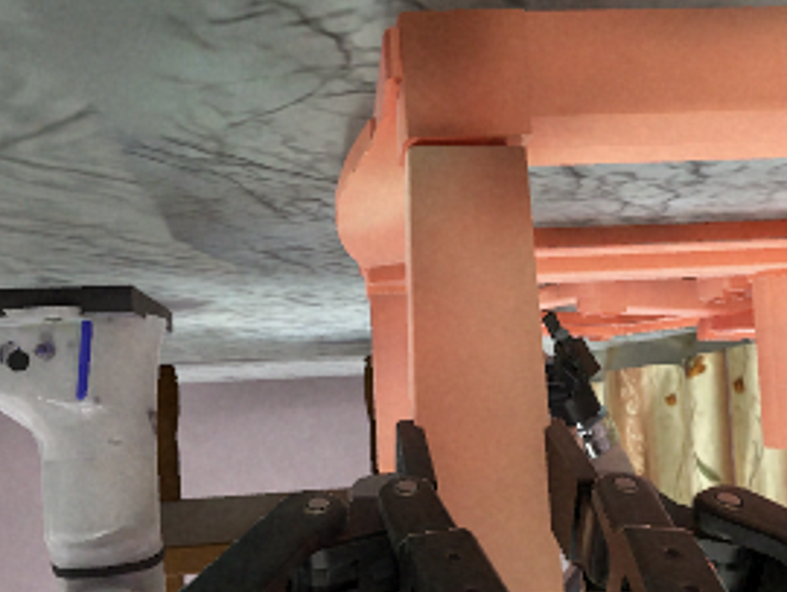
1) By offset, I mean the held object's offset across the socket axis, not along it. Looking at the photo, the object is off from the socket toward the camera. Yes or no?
Yes
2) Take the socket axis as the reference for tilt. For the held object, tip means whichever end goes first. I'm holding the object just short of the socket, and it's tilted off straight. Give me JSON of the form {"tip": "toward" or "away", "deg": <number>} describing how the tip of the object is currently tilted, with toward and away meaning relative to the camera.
{"tip": "away", "deg": 13.7}
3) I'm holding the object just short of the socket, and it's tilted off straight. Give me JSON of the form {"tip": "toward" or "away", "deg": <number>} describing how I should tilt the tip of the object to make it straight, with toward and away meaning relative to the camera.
{"tip": "toward", "deg": 13.7}
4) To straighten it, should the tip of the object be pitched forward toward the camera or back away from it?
The tip should be pitched forward toward the camera.
